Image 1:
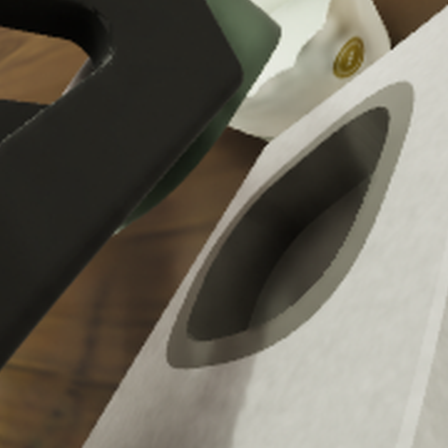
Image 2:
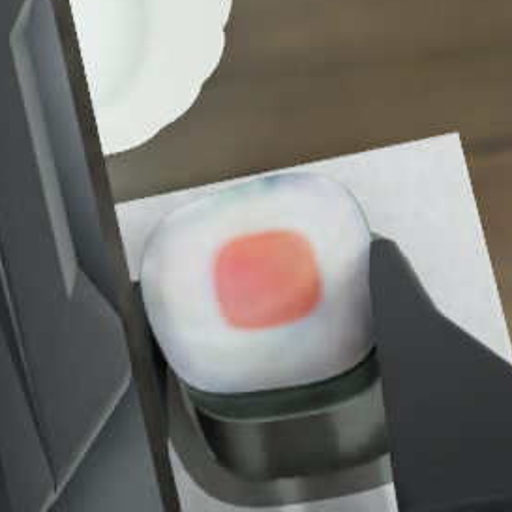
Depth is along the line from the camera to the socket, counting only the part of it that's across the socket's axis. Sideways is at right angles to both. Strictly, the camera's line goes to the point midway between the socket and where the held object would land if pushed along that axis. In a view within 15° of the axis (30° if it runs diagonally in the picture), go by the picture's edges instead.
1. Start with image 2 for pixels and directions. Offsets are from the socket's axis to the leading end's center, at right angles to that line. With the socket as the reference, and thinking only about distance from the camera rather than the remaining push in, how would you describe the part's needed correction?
Closer to the camera

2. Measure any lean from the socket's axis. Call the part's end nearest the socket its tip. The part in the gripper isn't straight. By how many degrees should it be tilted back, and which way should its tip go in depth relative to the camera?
3°, tip toward the camera
